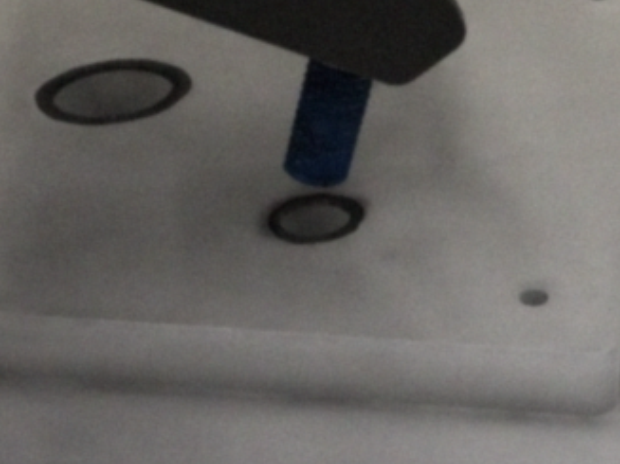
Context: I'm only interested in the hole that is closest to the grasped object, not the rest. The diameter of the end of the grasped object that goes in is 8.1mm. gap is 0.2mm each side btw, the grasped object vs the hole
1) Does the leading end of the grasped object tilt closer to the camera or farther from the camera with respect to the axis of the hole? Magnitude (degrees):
Farther, 4°
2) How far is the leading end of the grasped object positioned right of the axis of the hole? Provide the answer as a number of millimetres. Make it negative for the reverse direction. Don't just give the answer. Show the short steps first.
Leading end at [315, 170], hole at [314, 217]
Gap along the axis ≈ 4.4 mm
Pushed straight in, it lands at [318, 200]
Its miss has a component of 5.3 px right
Scale that way ≈ 8.07 px/mm
Offset = 5.3 / 8.07 = 0.7 mm
Answer: 0.7
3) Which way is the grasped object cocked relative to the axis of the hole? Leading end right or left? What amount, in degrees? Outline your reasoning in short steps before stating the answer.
Leading end at [315, 170]
10 mm back along its center line: [332, 102]
If it were straight, that would be at [308, 98]
The difference has a component of 23.6 px right
At about 8.33 px/mm, that's 23.6 / 8.33 = 2.8 mm
Its tail end leans asin(2.8 / 10) = 16° that way, so its leading end points left
Answer: Left, 16°
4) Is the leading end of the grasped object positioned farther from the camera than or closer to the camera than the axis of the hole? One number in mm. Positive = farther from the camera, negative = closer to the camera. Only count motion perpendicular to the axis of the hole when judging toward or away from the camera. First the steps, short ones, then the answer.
Leading end at [315, 170], hole at [314, 217]
Gap along the axis ≈ 4.4 mm
Pushed straight in, it lands at [318, 200]
Its miss has a component of 16.5 px farther from the camera
Scale that way ≈ 4.02 px/mm
Offset = 16.5 / 4.02 = 4.1 mm
Answer: 4.1
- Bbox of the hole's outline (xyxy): [279, 199, 349, 236]
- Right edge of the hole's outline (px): [350, 214]
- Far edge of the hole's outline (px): [313, 200]
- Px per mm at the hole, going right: 8.2
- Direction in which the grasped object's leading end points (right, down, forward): [-0.29, 0.80, 0.52]
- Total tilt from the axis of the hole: 17°
